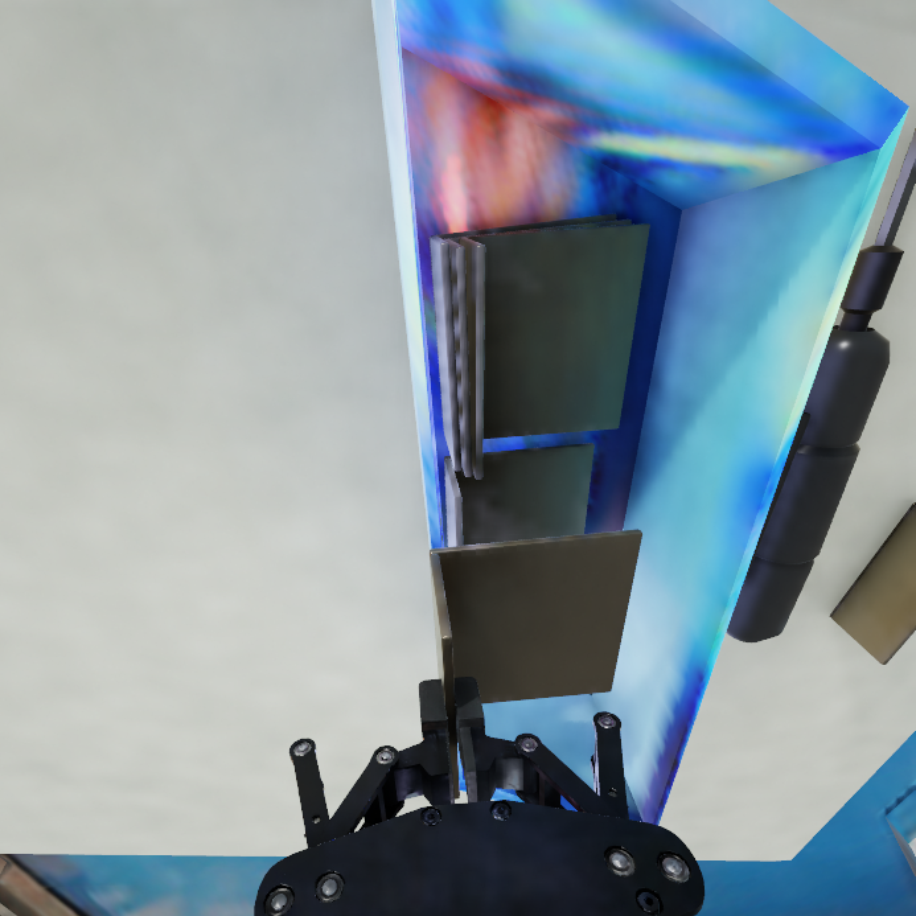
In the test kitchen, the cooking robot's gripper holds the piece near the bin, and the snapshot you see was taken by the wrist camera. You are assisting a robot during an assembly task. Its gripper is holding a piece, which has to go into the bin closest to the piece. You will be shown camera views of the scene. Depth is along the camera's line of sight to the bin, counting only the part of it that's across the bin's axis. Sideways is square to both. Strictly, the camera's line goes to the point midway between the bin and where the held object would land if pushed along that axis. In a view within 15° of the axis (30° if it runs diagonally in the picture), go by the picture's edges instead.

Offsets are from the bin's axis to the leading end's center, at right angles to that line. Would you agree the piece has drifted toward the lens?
No

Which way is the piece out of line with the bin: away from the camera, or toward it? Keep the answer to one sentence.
It is out of line away from the camera.

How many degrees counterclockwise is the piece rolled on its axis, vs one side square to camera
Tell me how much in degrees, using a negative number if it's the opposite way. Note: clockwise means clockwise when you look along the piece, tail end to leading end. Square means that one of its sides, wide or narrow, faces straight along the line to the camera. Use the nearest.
-16
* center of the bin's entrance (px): x=601, y=573
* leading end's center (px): x=529, y=624
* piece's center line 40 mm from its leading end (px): x=561, y=719
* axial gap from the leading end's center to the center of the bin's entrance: 2.8 mm
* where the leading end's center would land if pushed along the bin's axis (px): x=527, y=619
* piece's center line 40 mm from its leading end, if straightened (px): x=562, y=717
